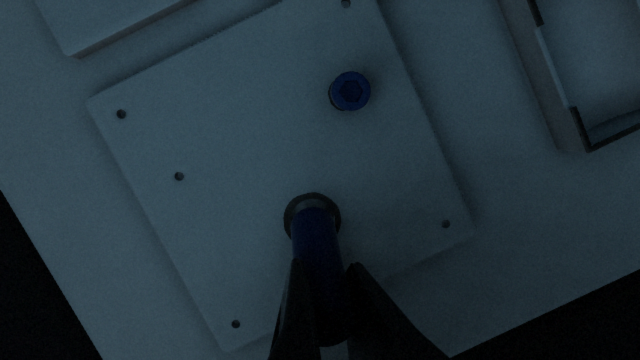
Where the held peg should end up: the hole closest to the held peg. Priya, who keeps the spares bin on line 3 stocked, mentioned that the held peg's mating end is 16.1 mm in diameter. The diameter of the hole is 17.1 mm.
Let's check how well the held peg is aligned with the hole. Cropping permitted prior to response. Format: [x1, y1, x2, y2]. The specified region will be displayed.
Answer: [230, 180, 410, 360]
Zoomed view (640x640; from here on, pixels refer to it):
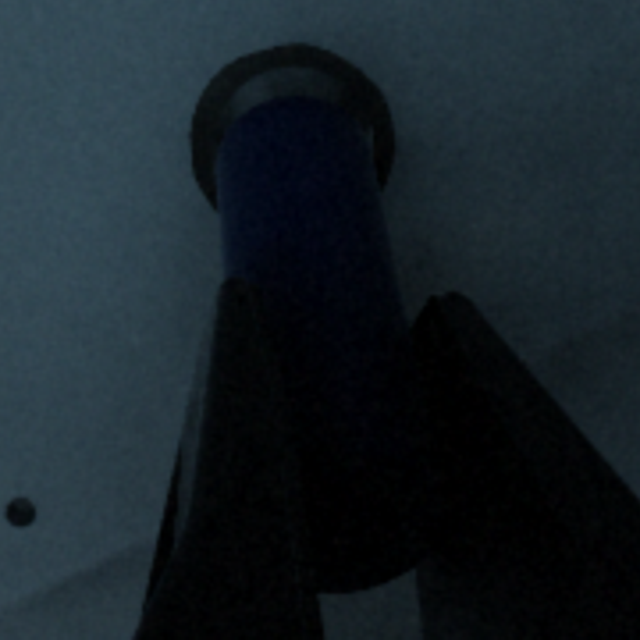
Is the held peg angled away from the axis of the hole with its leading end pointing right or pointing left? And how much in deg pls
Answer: 4° left
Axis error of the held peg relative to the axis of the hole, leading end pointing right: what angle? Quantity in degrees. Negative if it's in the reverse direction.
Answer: -4
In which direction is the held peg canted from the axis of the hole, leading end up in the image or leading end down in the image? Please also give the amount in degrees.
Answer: 21° up
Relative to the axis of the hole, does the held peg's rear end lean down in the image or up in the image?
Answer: Down
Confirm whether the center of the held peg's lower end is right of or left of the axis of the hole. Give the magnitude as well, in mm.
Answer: 0.2 mm left
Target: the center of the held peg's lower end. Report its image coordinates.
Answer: (292, 159)
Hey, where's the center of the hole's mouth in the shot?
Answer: (293, 145)
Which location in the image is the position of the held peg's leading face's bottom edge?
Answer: (290, 222)
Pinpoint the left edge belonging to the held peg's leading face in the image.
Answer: (214, 162)
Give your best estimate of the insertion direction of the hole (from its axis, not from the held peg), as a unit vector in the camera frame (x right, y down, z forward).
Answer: [-0.04, -0.14, 0.99]
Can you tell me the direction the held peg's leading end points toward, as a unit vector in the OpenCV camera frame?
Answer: [-0.10, -0.48, 0.87]
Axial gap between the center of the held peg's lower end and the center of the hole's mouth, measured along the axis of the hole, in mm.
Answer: Hard to tell when looking along the axis: about 3 to 21 mm. A side view would settle it.
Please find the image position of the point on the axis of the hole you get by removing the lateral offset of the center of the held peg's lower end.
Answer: (295, 158)
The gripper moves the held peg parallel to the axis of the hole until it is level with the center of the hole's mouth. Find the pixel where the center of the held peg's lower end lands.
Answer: (291, 146)
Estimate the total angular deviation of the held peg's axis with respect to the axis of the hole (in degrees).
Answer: 21
